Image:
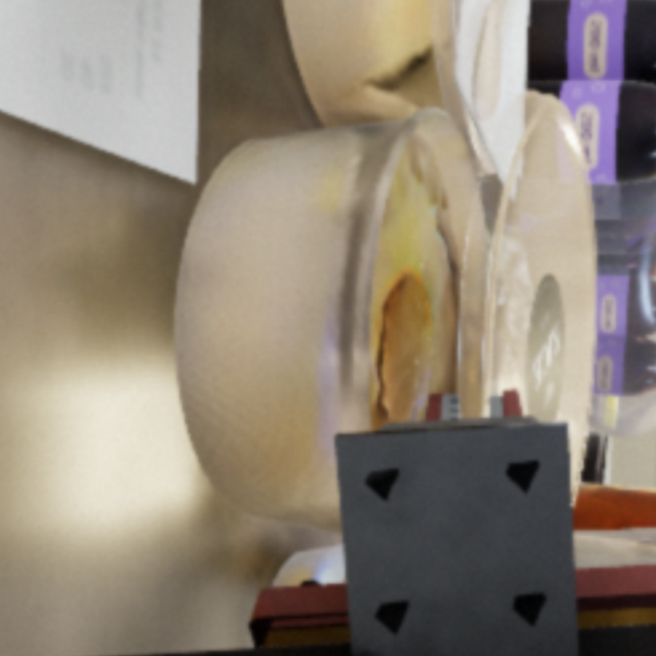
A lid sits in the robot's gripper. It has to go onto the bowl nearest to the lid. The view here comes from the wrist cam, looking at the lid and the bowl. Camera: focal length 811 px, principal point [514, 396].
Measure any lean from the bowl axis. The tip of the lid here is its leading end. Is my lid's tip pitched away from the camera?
Yes.

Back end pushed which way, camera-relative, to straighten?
Away from the camera.
